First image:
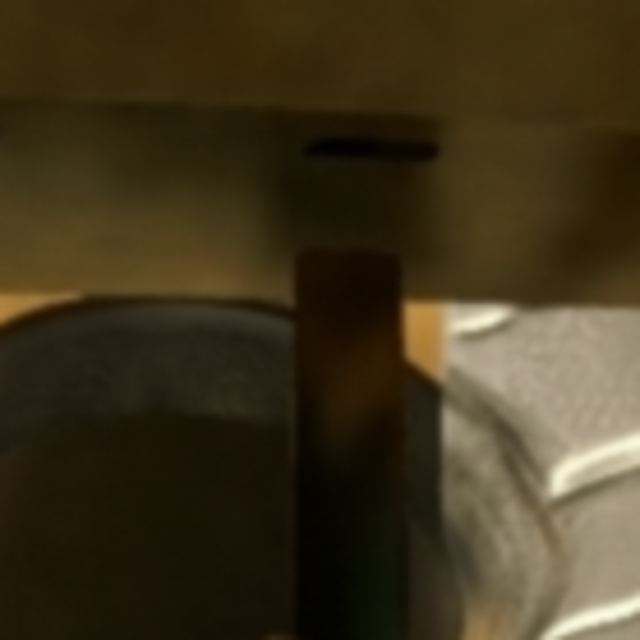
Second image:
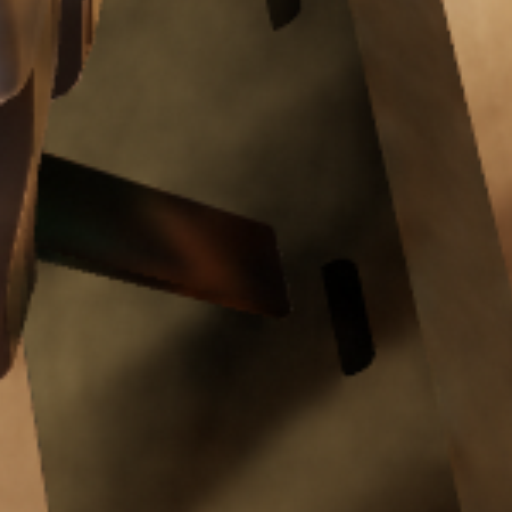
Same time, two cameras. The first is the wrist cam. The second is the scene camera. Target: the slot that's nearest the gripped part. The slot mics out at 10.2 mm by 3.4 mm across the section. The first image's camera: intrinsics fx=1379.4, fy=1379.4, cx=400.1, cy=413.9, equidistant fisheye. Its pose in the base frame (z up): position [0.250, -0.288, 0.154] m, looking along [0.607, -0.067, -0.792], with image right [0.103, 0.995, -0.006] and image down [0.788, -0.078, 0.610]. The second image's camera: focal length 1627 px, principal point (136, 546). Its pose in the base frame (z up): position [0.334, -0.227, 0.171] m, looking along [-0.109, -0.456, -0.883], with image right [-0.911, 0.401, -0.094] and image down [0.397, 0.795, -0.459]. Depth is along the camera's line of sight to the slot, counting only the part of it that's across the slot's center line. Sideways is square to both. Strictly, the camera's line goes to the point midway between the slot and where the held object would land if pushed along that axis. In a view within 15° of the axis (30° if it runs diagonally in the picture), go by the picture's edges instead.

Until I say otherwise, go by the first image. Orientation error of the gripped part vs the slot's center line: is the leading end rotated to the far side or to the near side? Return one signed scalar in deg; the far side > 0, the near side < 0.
-6

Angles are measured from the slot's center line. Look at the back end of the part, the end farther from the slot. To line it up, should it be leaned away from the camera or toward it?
Toward it

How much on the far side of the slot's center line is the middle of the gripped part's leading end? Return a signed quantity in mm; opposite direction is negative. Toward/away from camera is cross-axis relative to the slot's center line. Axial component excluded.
0.1

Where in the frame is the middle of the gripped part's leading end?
(348, 248)

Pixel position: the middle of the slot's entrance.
(373, 149)

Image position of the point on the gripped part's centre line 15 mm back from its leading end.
(354, 452)

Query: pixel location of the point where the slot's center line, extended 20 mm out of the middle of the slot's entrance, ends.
(389, 407)

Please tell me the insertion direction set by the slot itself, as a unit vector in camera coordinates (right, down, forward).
[-0.06, -0.97, 0.23]

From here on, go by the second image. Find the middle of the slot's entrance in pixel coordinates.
(348, 314)

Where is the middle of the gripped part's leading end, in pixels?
(281, 272)

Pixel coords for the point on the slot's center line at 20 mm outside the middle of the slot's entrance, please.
(197, 256)

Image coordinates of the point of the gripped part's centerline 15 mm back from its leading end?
(144, 233)

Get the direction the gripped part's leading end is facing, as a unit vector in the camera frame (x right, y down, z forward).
[0.72, 0.07, 0.69]

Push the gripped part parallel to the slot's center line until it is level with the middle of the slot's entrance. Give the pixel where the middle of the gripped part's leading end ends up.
(336, 294)

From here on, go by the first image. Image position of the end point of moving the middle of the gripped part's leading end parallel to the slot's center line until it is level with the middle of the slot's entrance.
(343, 151)
